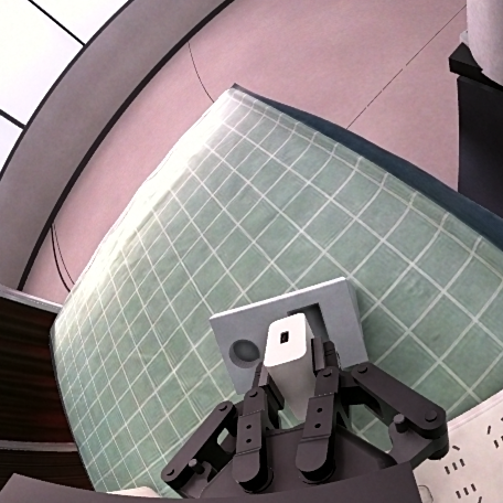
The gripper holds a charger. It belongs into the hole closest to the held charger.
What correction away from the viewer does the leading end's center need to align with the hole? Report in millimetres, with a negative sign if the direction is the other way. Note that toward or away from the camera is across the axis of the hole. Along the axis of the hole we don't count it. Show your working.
Leading end at (299, 344), hole at (311, 336)
Gap along the axis ≈ 24.1 mm
Pushed straight in, it lands at (300, 334)
Its miss has a component of 1.4 px toward the viewer
Scale that way ≈ 1.19 px/mm
Offset = 1.4 / 1.19 = 1.2 mm
=> 1.2

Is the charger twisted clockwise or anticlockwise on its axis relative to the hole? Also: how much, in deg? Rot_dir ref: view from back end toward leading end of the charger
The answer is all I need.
4 degrees anticlockwise

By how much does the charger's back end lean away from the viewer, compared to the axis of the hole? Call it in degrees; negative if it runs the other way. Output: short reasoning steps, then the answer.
Leading end at (299, 344)
50 mm back along its center line: (300, 392)
If it were straight, that would be at (298, 371)
The difference has a component of 21.8 px away from the viewer
At about 1.53 px/mm, that's 21.8 / 1.53 = 14.2 mm
Its back end leans asin(14.2 / 50) = 16° that way, so its leading end points toward the viewer
=> 16

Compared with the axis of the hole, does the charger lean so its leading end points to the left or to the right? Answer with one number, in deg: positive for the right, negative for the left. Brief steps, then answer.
Leading end at (299, 344)
50 mm back along its center line: (300, 392)
If it were straight, that would be at (298, 371)
The difference has a component of 1.6 px to the right
At about 1.75 px/mm, that's 1.6 / 1.75 = 0.9 mm
Its back end leans asin(0.9 / 50) = 1° that way, so its leading end points to the left
=> -1

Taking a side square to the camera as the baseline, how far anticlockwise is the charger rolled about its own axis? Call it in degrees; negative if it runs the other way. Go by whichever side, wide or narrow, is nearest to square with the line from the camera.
20
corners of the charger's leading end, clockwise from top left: (272, 322), (301, 312), (325, 364), (298, 372)
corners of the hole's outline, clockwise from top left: (286, 311), (318, 302), (335, 359), (304, 367)
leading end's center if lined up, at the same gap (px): (312, 345)
